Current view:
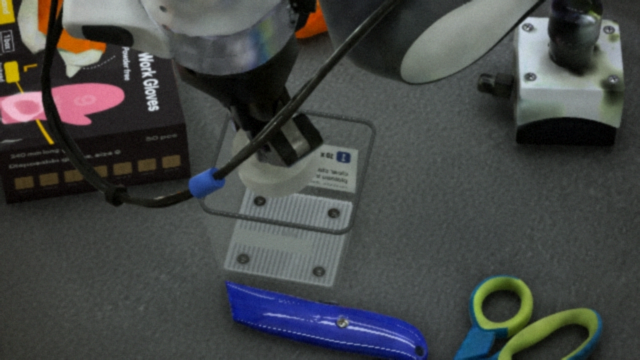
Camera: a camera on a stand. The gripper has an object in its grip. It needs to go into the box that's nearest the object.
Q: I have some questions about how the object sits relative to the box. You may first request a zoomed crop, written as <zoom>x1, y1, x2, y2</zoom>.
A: <zoom>60, 0, 410, 350</zoom>
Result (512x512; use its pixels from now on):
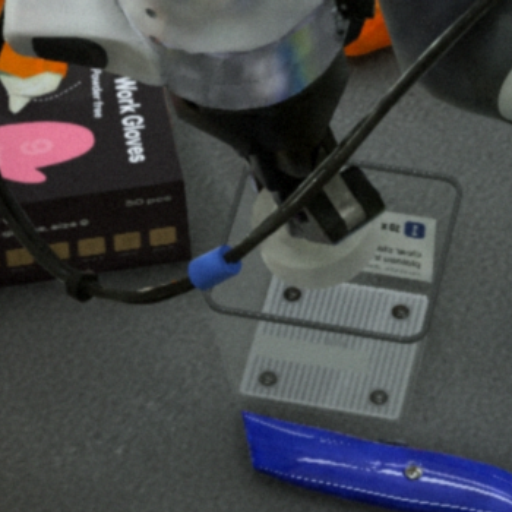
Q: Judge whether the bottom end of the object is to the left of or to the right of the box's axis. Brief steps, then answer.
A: Lower end at (320, 236), box at (335, 240)
Gap along the axis ≈ 8.4 mm
Pushed straight in, it lands at (320, 248)
Its miss has a component of 15.3 px to the left
Scale that way ≈ 2.26 px/mm
Offset = 15.3 / 2.26 = 6.8 mm
Final answer: Left
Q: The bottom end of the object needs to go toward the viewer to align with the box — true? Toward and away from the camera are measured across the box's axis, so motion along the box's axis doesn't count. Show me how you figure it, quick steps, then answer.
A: Lower end at (320, 236), box at (335, 240)
Gap along the axis ≈ 8.4 mm
Pushed straight in, it lands at (320, 248)
Its miss has a component of 8.4 px toward the viewer
Scale that way ≈ 1.7 px/mm
Offset = 8.4 / 1.7 = 4.9 mm
Final answer: No
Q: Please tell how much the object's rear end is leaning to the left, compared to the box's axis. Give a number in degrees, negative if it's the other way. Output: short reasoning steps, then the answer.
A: Lower end at (320, 236)
10 mm back along its center line: (315, 224)
If it were straight, that would be at (320, 220)
The difference has a component of 4.5 px to the left
At about 2.28 px/mm, that's 4.5 / 2.28 = 2.0 mm
Its rear end leans asin(2.0 / 10) = 12° that way, so its lower end points to the right
Final answer: +12
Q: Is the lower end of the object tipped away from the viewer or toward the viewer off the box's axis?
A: Away
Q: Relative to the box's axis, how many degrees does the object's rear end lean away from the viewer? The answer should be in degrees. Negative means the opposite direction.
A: -11
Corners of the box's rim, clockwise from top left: (254, 146), (460, 179), (420, 338), (205, 303)
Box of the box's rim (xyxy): [205, 146, 460, 338]
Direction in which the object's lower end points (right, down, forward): [0.18, 0.48, 0.86]
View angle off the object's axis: 32 degrees
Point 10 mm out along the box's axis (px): (335, 225)
